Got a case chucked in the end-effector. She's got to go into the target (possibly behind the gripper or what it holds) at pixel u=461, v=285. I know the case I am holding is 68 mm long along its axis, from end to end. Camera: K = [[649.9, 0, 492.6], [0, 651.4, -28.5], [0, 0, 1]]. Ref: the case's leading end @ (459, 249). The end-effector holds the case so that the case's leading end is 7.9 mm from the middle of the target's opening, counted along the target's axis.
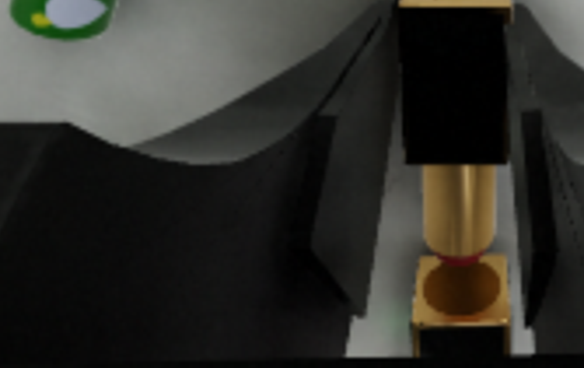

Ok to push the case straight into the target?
Not yet. Swing the case's back end 2° away from the camera, pivoting on its leading end. Shift the case 3.1 mm towards the camera. Then push it straight in.
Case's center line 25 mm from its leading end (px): (458, 161)
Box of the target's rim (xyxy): [422, 258, 501, 316]
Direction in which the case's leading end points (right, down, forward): [-0.01, 0.95, 0.30]
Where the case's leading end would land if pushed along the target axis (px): (460, 276)
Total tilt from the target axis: 3°
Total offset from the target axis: 3.1 mm
